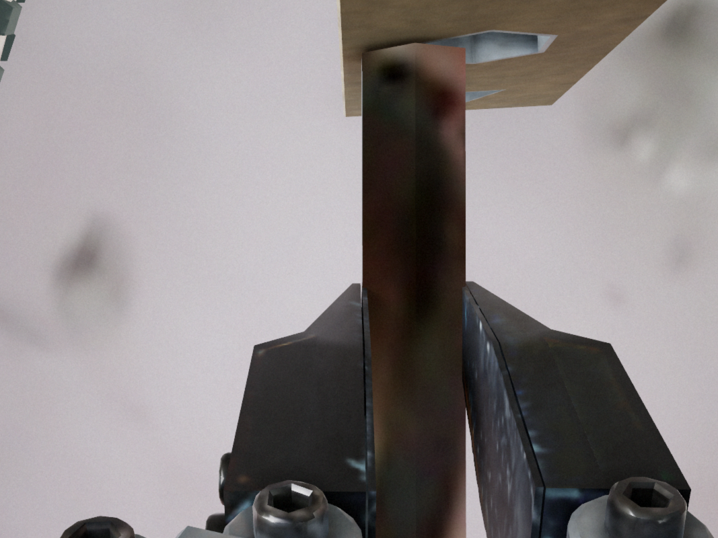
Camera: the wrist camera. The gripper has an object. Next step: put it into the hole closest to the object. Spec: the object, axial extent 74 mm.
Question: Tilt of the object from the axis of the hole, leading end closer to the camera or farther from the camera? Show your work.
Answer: If it were straight, the object would be seen about 77° from end-on
It's seen about 75° from end-on
Its rear end leans 77 - 75 = 2° closer to the camera, so its leading end points farther from the camera
=> farther
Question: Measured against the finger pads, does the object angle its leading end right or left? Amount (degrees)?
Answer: 2° left
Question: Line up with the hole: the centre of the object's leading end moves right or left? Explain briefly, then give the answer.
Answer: Leading end at (411, 57), hole at (482, 48)
Gap along the axis ≈ 0.8 mm
Pushed straight in, it lands at (411, 51)
Its miss has a component of 70.8 px left
Scale that way ≈ 7.56 px/mm
Offset = 70.8 / 7.56 = 9.4 mm
=> right
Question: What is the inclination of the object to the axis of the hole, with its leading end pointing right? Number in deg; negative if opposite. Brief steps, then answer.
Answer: Leading end at (411, 57)
50 mm back along its center line: (425, 430)
If it were straight, that would be at (429, 428)
The difference has a component of 3.2 px left
At about 7.47 px/mm, that's 3.2 / 7.47 = 0.4 mm
Its rear end leans asin(0.4 / 50) = 0° that way
=> 0
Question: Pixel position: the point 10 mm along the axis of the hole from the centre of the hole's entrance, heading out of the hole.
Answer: (485, 123)
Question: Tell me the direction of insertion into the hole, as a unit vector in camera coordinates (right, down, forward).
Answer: [-0.05, -1.00, -0.03]
